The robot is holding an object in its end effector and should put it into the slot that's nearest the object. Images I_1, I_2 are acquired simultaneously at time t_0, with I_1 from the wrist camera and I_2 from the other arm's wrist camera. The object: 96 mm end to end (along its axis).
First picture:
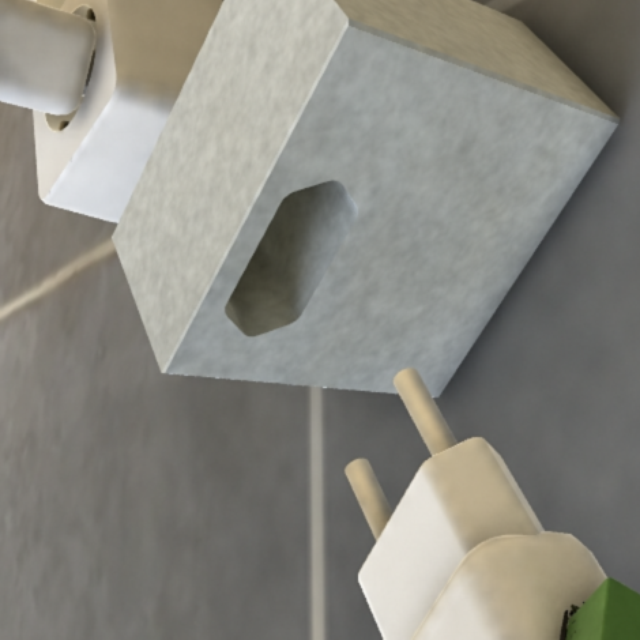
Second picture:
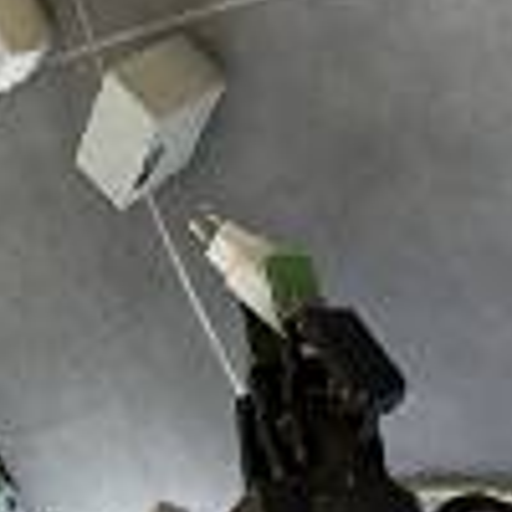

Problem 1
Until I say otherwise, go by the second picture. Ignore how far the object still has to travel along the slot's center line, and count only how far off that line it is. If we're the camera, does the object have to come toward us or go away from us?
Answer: toward us
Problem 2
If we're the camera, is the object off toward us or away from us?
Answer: away from us
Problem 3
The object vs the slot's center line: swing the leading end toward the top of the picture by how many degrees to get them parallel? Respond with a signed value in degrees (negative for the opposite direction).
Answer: -1
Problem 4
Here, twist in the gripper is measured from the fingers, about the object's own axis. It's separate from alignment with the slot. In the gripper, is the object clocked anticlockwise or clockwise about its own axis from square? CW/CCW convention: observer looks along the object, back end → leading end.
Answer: Anticlockwise
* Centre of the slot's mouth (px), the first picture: (291, 261)
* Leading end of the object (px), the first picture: (380, 423)
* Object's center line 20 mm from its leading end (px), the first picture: (435, 531)
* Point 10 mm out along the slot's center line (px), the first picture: (312, 300)
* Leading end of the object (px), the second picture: (194, 213)
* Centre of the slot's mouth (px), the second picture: (148, 168)
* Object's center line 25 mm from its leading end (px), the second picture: (228, 246)
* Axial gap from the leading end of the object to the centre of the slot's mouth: 33.0 mm
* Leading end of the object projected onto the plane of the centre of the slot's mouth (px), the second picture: (151, 170)
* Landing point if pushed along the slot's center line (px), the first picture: (304, 282)
